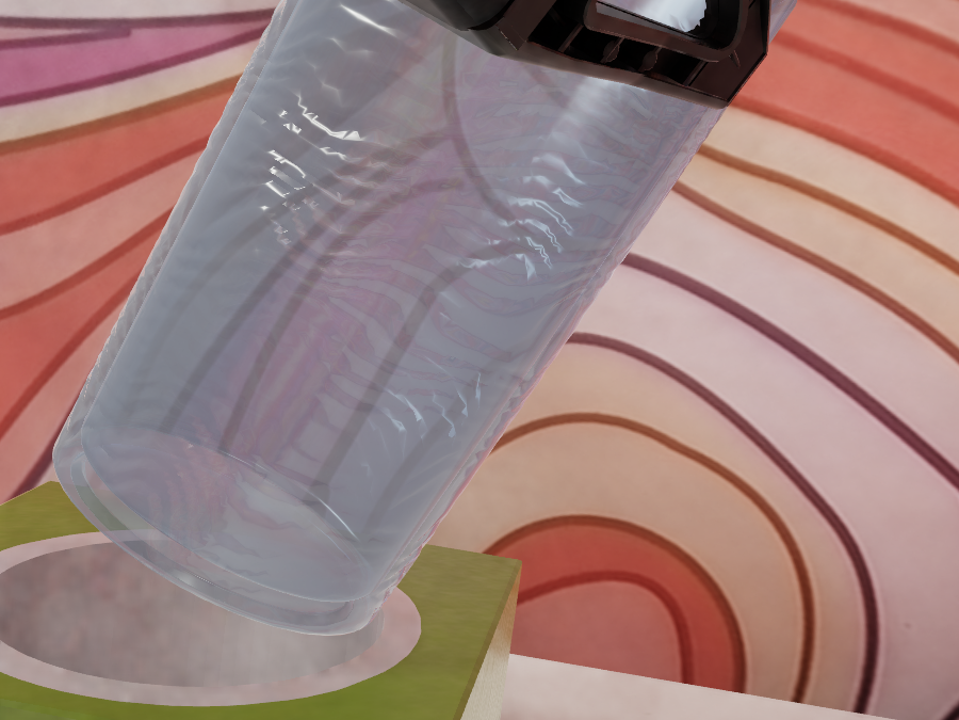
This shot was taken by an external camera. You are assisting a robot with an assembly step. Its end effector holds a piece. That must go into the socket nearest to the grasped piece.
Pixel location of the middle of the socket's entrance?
(190, 603)
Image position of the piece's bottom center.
(217, 532)
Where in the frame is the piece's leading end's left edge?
(51, 453)
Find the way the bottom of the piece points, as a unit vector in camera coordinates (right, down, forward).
[-0.52, 0.85, 0.07]
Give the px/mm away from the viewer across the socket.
1.9
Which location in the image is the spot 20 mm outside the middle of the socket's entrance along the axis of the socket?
(201, 501)
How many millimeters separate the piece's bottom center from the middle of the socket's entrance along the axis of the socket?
14.0 mm
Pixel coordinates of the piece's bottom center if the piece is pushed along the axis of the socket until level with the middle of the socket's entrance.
(209, 603)
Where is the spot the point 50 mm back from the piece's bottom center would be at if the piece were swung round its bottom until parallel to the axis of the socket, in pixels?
(247, 271)
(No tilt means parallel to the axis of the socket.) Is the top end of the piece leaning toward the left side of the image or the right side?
Right side
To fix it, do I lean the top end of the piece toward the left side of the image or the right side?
Left side
